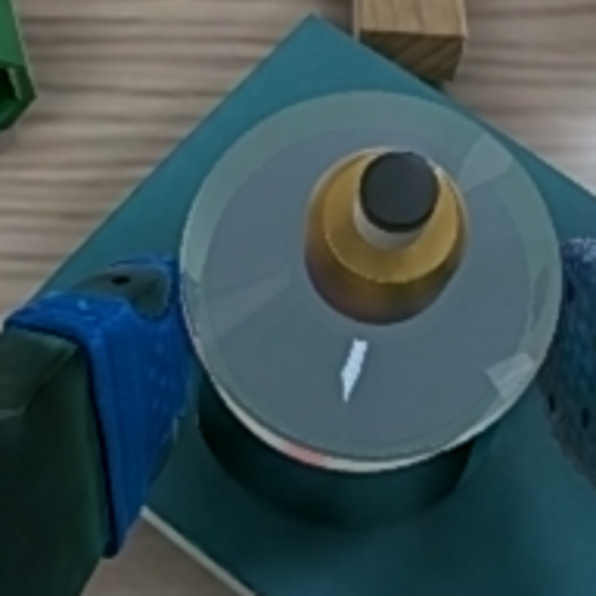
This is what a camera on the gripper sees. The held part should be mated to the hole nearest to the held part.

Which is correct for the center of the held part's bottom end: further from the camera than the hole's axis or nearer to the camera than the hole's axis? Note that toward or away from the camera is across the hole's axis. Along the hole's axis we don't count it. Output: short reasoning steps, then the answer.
Lower end at (360, 306), hole at (348, 368)
Gap along the axis ≈ 9.6 mm
Pushed straight in, it lands at (354, 332)
Its miss has a component of 36.3 px further from the camera
Scale that way ≈ 6.62 px/mm
Offset = 36.3 / 6.62 = 5.5 mm
So: Further
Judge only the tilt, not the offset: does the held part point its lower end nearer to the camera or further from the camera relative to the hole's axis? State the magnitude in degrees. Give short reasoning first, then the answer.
If it were straight, the held part would be seen about 23° from end-on
It's seen about 13° from end-on
Its back end leans 23 - 13 = 10° nearer to the camera, so its lower end points further from the camera
So: Further, 10°
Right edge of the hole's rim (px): (503, 405)
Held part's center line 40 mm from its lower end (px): (391, 214)
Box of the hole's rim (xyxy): [188, 225, 506, 527]
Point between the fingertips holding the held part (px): (362, 259)
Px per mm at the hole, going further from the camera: 6.7
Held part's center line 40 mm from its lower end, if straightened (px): (397, 150)
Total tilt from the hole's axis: 10°
